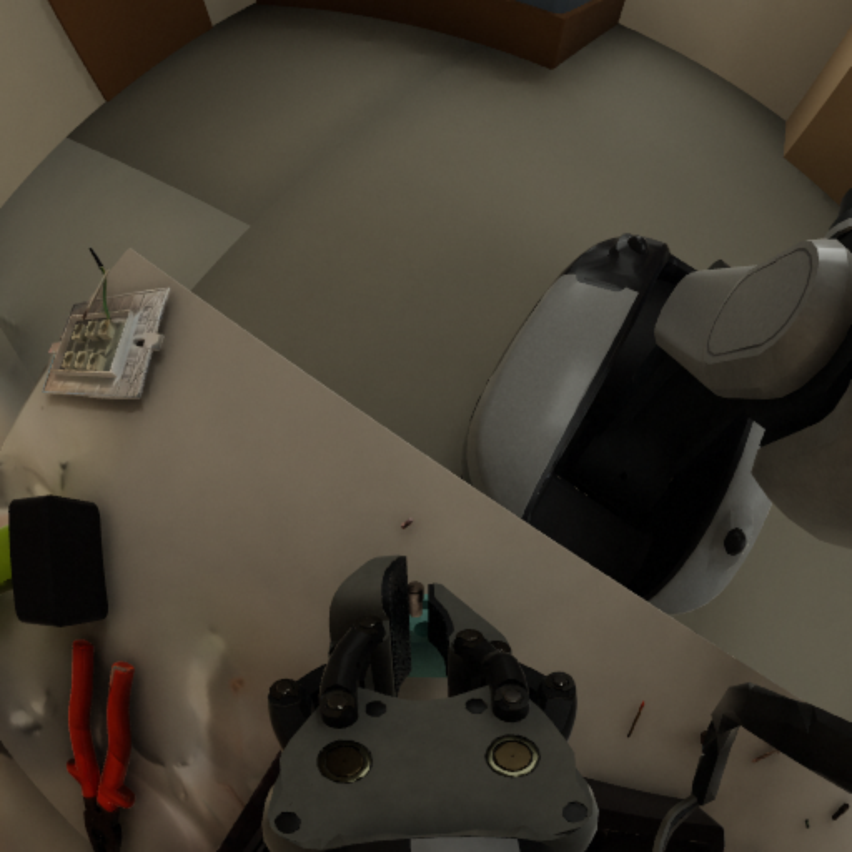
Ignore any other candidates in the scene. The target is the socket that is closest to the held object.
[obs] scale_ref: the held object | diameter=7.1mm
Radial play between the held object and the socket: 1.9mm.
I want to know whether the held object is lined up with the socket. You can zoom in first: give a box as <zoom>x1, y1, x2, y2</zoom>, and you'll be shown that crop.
<zoom>300, 540, 470, 710</zoom>
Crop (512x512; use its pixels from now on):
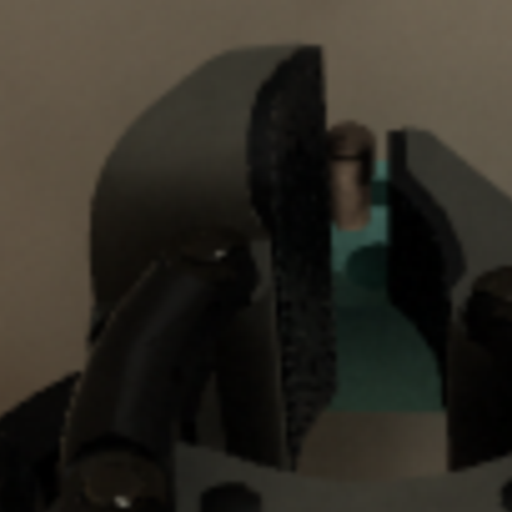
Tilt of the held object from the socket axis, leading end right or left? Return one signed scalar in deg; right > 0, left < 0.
-3
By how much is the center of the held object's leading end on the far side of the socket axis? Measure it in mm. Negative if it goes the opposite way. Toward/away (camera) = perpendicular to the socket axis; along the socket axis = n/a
0
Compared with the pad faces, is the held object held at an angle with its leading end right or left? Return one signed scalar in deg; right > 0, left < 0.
-1
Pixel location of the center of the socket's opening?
(380, 265)
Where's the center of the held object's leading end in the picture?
(350, 222)
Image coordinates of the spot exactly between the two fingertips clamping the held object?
(356, 152)
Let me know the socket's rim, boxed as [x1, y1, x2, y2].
[344, 242, 416, 289]
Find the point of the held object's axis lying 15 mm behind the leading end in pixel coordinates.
(349, 140)
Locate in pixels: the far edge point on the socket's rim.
(377, 242)
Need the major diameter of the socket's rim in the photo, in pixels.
73 px
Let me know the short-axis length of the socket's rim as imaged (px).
46 px
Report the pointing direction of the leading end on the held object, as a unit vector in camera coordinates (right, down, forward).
[0.01, 0.97, 0.25]
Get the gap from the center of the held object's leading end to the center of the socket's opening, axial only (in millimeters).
9 mm
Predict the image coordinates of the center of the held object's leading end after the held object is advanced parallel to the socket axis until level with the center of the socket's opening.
(355, 268)
